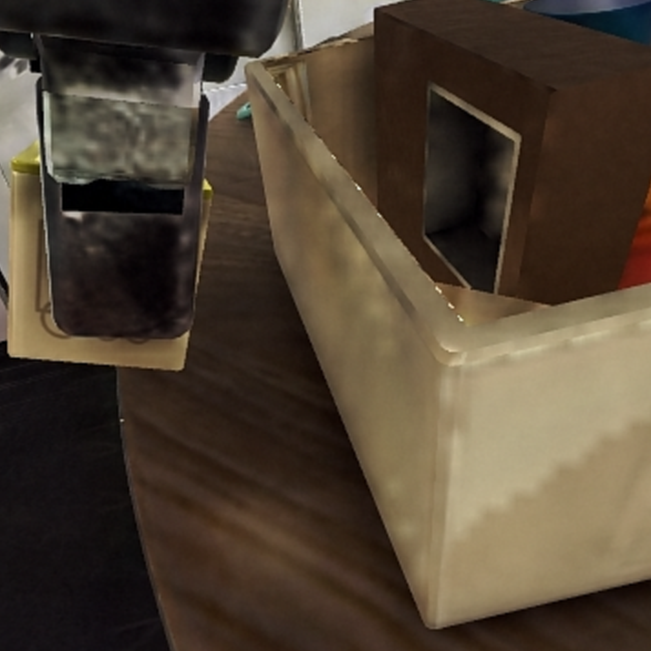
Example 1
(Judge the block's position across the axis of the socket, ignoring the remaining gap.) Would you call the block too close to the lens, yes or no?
Yes
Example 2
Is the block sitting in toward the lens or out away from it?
in
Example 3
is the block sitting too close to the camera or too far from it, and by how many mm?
too close to the camera, 10.6 mm
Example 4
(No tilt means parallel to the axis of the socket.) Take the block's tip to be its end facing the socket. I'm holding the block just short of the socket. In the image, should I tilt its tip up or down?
Up
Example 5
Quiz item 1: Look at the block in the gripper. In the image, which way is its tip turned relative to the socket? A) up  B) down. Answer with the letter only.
B
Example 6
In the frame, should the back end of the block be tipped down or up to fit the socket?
down
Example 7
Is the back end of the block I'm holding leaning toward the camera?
Yes.
